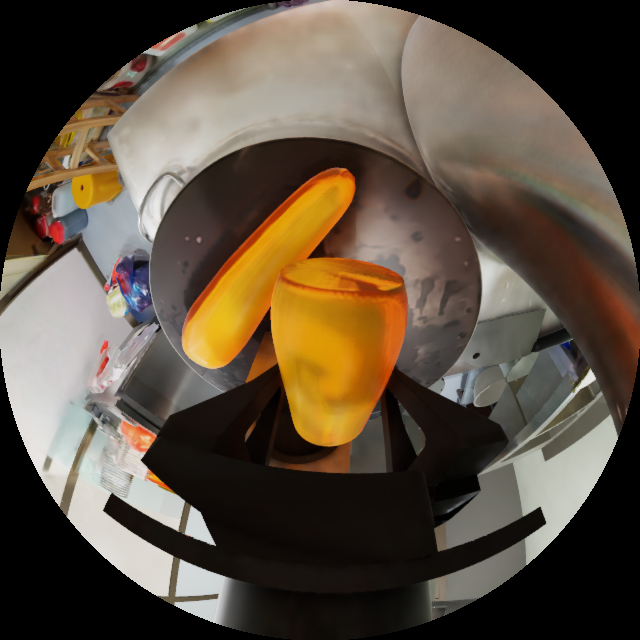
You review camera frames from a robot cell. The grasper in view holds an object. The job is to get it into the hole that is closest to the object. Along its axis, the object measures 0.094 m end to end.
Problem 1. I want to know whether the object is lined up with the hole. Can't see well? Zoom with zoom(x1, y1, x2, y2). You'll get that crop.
zoom(170, 260, 440, 530)
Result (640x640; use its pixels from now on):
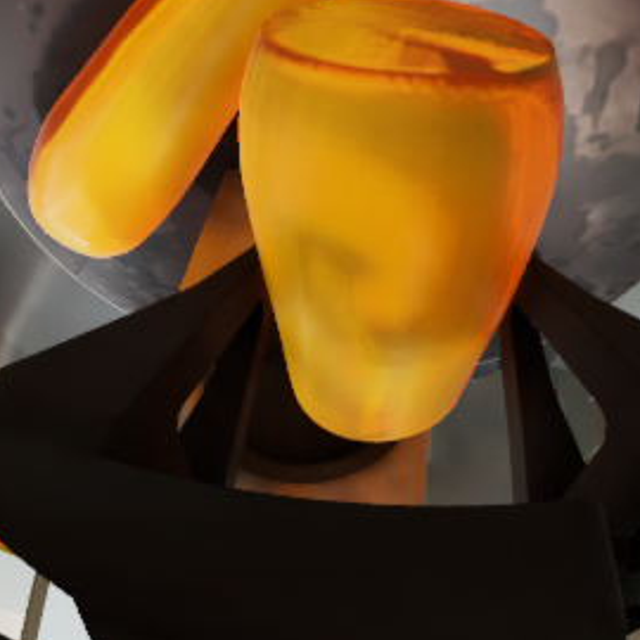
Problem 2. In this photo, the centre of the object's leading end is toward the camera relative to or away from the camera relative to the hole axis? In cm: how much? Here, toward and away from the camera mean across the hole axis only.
toward, 0.10 cm
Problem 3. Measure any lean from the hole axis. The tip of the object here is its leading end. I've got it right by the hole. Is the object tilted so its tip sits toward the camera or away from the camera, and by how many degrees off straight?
Tip toward the camera, 11.0°
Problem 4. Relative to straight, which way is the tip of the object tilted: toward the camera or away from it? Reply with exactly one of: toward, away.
toward
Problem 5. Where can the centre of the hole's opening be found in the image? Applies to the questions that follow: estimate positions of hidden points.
(309, 391)
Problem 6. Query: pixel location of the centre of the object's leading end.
(378, 376)
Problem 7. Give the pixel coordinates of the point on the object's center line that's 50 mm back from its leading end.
(394, 234)
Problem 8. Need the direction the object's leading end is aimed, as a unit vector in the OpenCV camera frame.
[-0.04, 0.87, 0.49]
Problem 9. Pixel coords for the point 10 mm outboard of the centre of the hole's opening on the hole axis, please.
(307, 377)
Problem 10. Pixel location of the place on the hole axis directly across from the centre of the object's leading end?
(306, 373)
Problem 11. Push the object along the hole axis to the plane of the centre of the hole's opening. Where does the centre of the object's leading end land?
(376, 393)
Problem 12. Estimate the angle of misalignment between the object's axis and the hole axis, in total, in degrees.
11.1°
